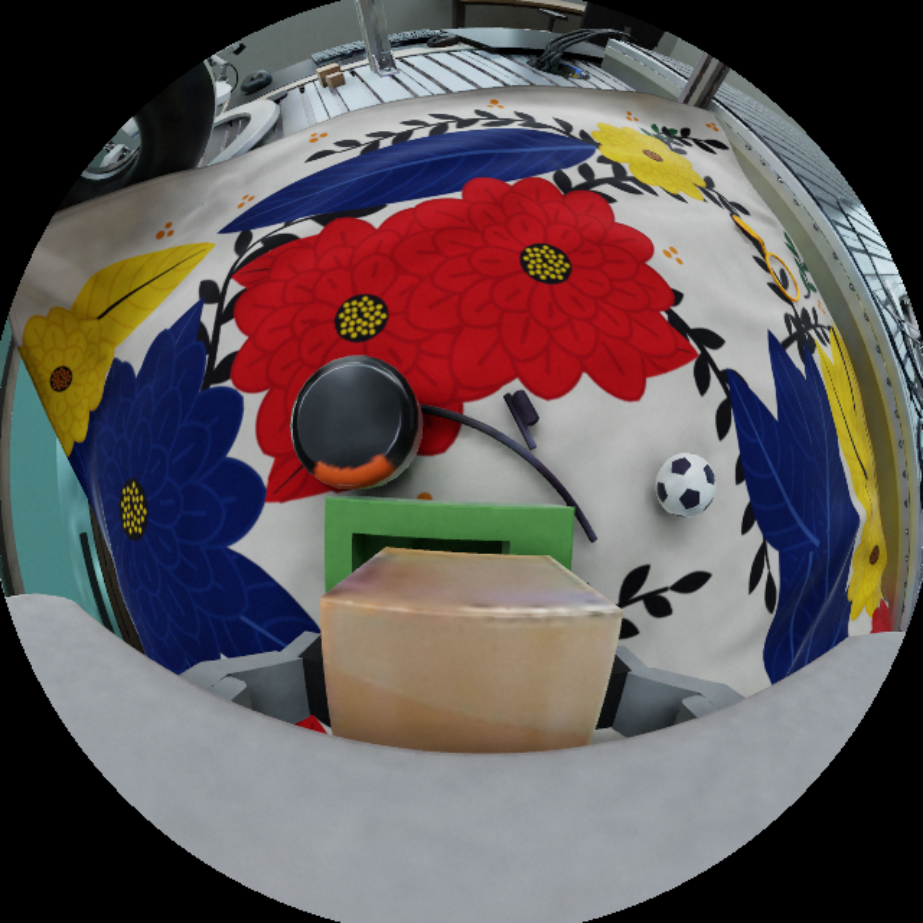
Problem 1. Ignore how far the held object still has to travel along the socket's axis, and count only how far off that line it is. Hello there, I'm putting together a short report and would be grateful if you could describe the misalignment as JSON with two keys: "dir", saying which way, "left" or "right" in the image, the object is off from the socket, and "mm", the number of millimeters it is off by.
{"dir": "right", "mm": 14}

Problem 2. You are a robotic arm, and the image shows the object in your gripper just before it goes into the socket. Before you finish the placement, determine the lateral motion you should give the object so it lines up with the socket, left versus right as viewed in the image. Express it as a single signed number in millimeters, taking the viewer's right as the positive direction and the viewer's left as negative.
-14 mm

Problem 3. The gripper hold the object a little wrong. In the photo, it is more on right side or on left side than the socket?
Right side
